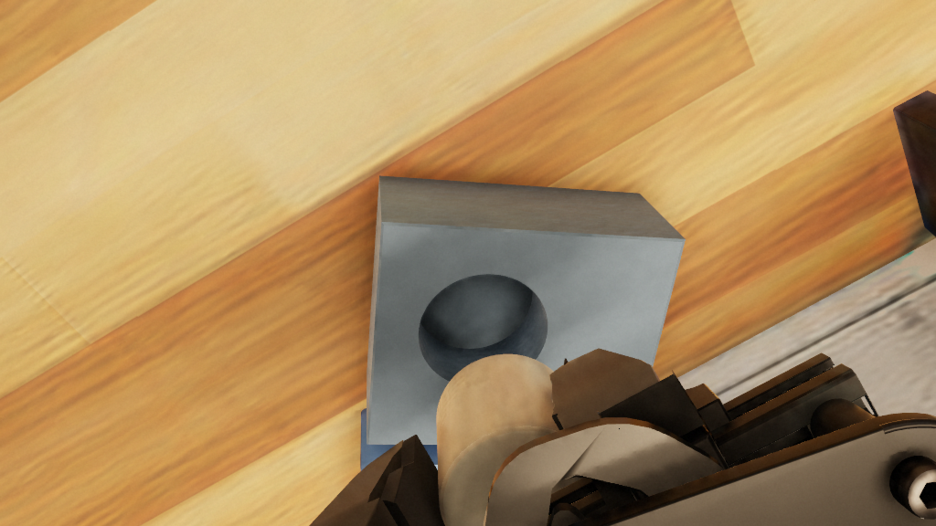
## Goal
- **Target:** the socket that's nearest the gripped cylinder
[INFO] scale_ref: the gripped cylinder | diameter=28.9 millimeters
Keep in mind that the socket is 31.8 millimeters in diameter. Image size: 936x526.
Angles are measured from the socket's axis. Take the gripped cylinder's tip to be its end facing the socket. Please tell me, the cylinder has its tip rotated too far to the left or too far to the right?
Too far to the right.
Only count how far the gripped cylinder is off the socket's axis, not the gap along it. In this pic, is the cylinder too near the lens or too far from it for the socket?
Too far
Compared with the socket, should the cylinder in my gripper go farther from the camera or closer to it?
It should go closer to the camera.
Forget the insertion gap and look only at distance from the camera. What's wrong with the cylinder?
Too far from the camera.
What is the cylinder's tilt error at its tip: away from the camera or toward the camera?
The tip is off by 9° away from the camera.
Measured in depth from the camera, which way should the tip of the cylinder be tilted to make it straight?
Toward the camera
